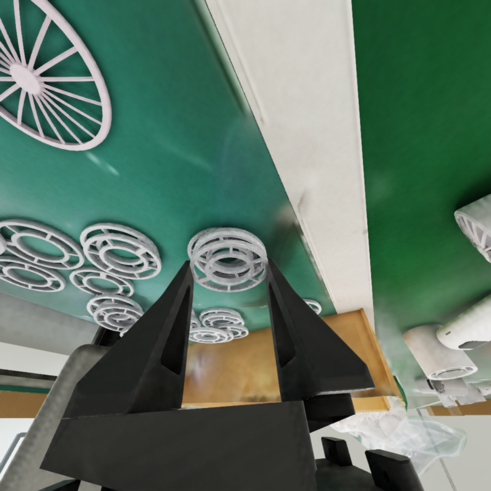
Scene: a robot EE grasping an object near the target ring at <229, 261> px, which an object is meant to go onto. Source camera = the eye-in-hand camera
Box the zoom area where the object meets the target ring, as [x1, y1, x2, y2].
[150, 190, 300, 340]
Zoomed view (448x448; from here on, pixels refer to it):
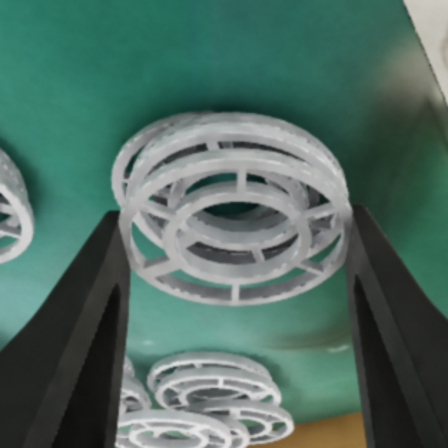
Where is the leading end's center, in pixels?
(238, 227)
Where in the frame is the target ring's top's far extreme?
(234, 271)
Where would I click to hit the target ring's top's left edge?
(124, 205)
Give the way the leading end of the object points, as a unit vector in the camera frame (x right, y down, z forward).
[-0.06, -0.71, 0.70]
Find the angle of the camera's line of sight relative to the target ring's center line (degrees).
53°
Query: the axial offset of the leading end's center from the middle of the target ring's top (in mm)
6.0 mm
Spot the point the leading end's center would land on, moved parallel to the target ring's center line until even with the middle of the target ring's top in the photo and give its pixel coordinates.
(239, 207)
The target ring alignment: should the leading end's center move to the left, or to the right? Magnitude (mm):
left, 0.2 mm
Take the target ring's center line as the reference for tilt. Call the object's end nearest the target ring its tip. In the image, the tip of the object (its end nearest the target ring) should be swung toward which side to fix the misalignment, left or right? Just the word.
right
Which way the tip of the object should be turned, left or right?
It should be turned to the right.
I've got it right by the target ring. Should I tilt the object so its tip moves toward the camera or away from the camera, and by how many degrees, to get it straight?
Tip toward the camera, 3°
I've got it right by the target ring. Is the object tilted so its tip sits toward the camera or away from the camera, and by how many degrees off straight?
Tip away from the camera, 3°
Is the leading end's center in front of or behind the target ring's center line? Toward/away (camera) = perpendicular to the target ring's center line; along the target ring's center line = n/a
in front
